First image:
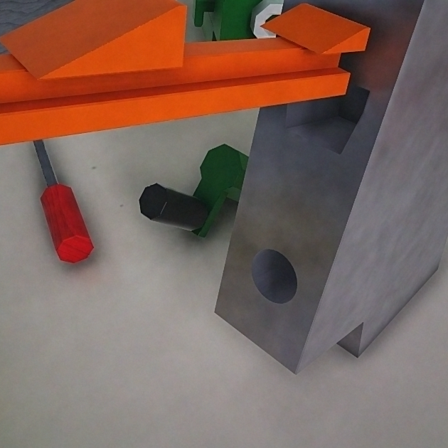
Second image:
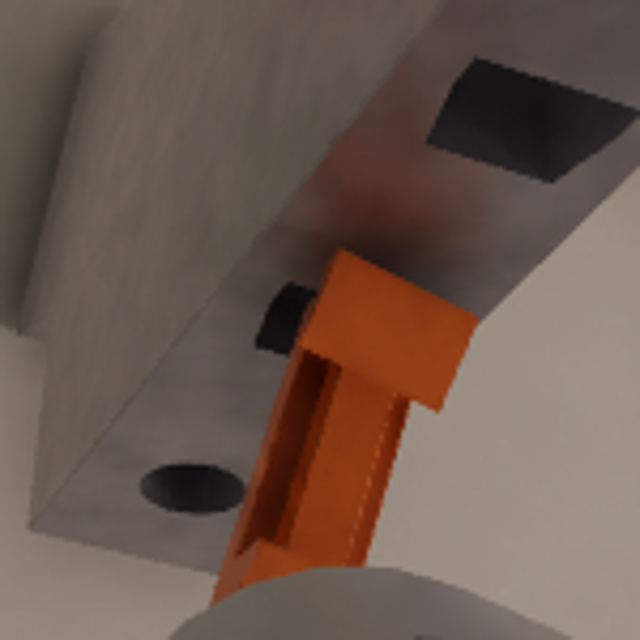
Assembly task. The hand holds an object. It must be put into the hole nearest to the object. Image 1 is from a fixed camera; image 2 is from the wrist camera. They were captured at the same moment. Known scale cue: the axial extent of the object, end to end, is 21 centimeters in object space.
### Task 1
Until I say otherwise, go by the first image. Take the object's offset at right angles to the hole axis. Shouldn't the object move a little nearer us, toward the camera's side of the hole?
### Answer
No
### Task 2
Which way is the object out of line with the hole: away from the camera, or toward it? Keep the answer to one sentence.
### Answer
It is out of line toward the camera.
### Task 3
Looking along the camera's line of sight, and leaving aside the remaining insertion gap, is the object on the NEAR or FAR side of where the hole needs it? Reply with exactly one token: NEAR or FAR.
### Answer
NEAR
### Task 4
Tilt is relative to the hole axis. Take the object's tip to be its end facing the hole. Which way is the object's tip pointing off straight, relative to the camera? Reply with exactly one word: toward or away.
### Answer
toward
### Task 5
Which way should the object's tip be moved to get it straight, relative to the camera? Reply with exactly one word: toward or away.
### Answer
away
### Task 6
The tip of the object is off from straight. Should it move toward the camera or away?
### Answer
away
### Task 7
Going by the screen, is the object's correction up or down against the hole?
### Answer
The correction is down on the screen.
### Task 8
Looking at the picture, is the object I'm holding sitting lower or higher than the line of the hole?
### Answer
higher
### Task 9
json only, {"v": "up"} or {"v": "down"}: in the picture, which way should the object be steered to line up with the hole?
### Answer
{"v": "down"}
